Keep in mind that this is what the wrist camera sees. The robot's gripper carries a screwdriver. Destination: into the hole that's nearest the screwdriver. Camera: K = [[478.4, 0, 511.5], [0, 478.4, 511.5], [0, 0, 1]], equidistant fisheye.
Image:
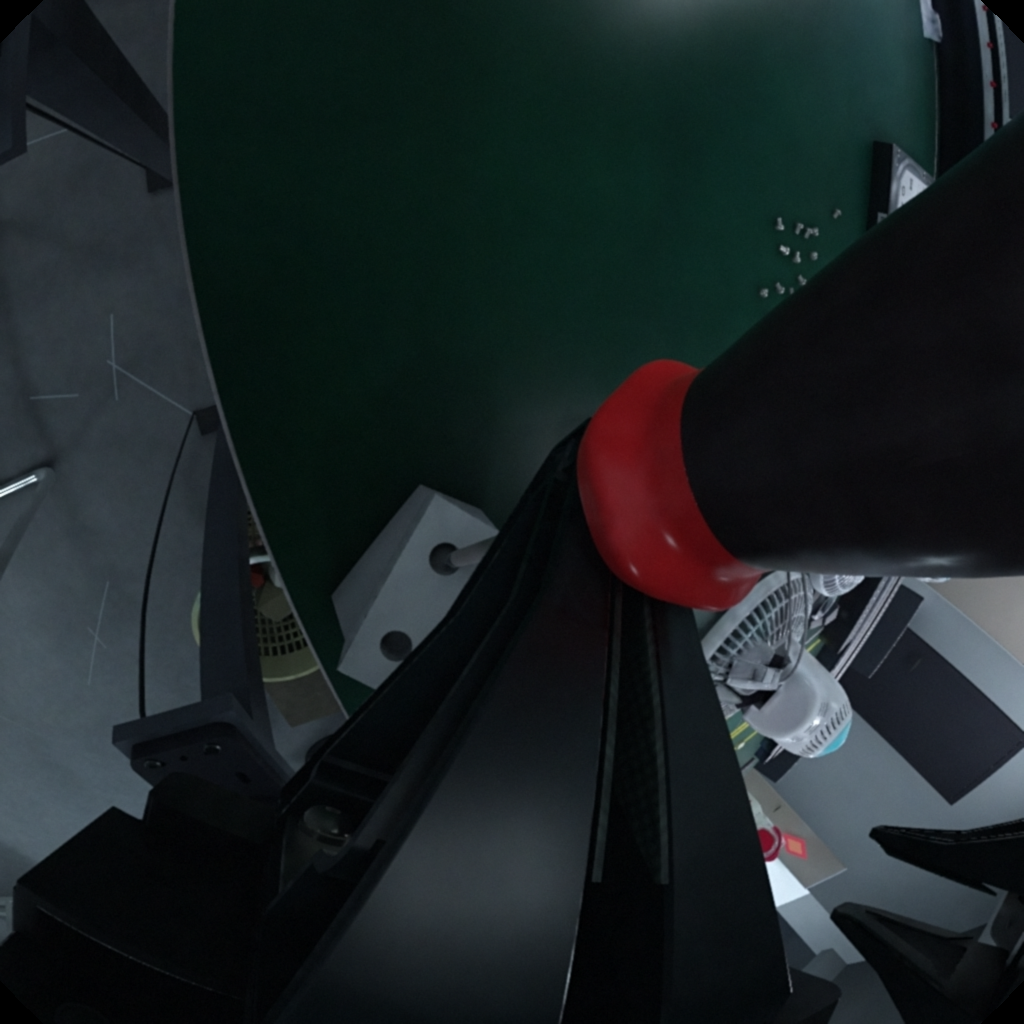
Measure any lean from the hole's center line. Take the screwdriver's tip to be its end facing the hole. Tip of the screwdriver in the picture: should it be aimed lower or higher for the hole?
higher

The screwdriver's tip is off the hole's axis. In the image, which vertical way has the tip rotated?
Down

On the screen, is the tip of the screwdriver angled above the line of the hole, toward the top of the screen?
No

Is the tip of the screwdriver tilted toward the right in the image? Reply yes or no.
no
